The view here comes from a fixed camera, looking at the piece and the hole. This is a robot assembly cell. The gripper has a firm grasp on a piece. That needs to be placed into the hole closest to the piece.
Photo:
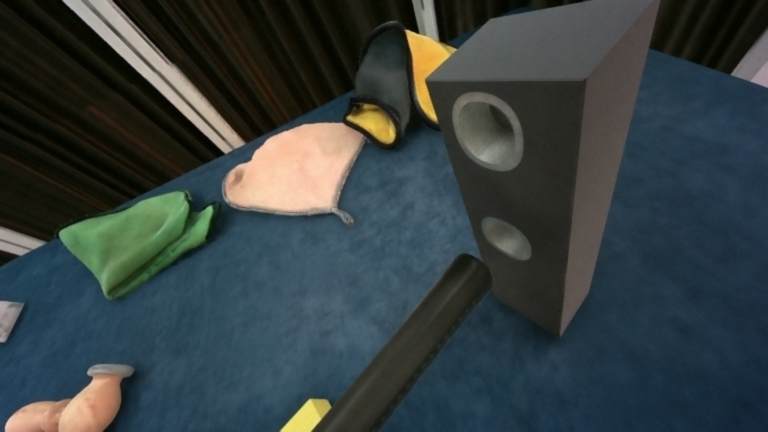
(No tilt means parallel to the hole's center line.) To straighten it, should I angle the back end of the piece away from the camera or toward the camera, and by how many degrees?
Away from the camera, 3 degrees

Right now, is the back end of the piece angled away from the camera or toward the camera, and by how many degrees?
Toward the camera, 3 degrees

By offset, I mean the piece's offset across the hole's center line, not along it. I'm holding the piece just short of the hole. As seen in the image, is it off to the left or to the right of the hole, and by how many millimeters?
To the left, 1.7 mm

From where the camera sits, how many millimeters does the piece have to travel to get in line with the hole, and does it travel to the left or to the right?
1.7 mm, to the right

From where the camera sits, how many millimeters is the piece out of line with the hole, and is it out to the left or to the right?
1.7 mm, to the left
